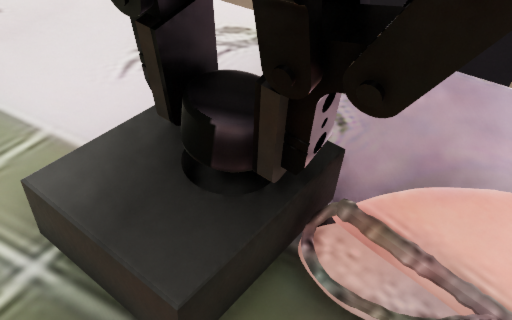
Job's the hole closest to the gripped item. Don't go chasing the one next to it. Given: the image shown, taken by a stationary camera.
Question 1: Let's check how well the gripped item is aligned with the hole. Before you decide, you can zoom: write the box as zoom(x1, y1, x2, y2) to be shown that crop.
zoom(110, 70, 310, 270)
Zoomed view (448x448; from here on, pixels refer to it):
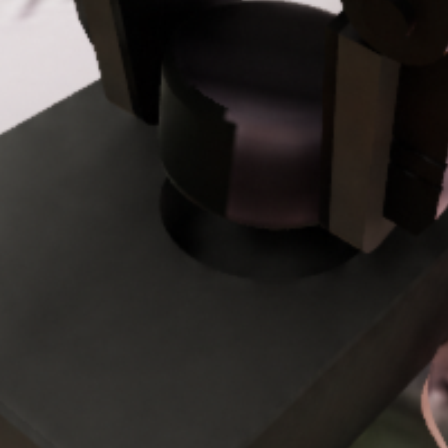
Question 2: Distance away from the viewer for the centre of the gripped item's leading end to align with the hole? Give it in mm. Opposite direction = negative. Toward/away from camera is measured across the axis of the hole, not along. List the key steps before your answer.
Leading end at (267, 161), hole at (271, 200)
Gap along the axis ≈ 6.6 mm
Pushed straight in, it lands at (266, 197)
Its miss has a component of 2.6 px away from the viewer
Scale that way ≈ 4.73 px/mm
Offset = 2.6 / 4.73 = 0.5 mm
So: -0.5
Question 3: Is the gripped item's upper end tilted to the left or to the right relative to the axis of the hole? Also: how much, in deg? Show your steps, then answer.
Leading end at (267, 161)
10 mm back along its center line: (276, 102)
If it were straight, that would be at (269, 102)
The difference has a component of 6.2 px to the right
At about 7.67 px/mm, that's 6.2 / 7.67 = 0.8 mm
Its upper end leans asin(0.8 / 10) = 5° that way, so its leading end points to the left
So: 5 degrees right
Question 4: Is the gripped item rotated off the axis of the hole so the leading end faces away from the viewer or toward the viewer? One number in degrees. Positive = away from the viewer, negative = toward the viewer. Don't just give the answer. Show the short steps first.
Leading end at (267, 161)
10 mm back along its center line: (276, 102)
If it were straight, that would be at (269, 102)
The difference has a component of 0.1 px away from the viewer
At about 4.58 px/mm, that's 0.1 / 4.58 = 0.0 mm
Its upper end leans asin(0.0 / 10) = 0° that way
So: 0
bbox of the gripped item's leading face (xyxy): [159, 96, 373, 236]
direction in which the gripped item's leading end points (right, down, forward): [-0.15, 0.74, 0.66]
